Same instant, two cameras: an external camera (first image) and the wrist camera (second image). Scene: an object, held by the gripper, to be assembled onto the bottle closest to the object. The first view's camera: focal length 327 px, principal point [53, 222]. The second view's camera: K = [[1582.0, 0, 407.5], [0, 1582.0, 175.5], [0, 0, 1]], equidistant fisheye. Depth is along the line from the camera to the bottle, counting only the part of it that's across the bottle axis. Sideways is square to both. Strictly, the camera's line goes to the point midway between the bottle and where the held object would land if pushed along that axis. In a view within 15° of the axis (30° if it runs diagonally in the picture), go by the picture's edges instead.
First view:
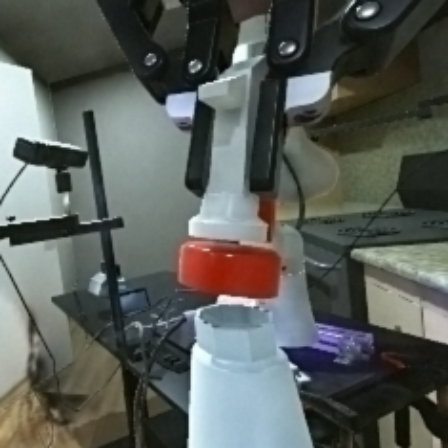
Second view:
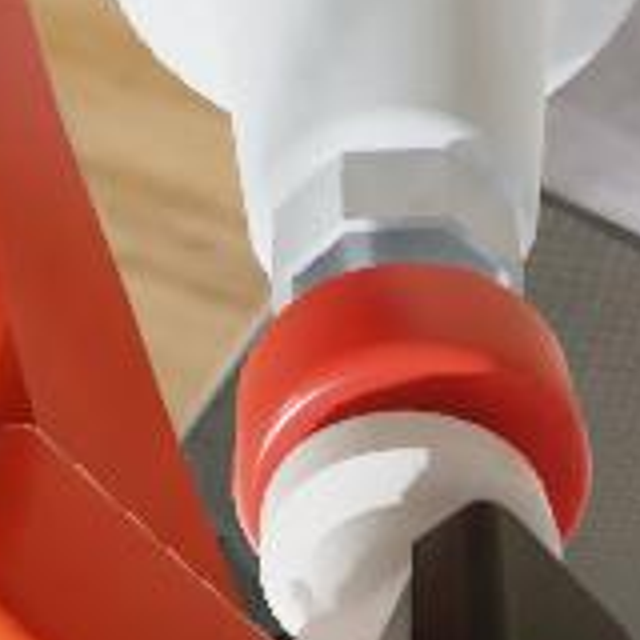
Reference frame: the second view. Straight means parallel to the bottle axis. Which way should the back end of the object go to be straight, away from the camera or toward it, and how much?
Away from the camera, 11 degrees.
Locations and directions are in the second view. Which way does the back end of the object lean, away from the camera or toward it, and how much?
Toward the camera, 11 degrees.
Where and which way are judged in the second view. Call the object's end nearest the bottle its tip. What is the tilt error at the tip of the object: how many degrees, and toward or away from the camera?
11° away from the camera
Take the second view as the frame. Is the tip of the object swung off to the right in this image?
No.
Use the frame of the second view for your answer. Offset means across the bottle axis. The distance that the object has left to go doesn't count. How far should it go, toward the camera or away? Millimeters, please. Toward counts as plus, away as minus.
+1.9 mm
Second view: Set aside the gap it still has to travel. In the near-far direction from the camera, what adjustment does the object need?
Move it nearer the camera.
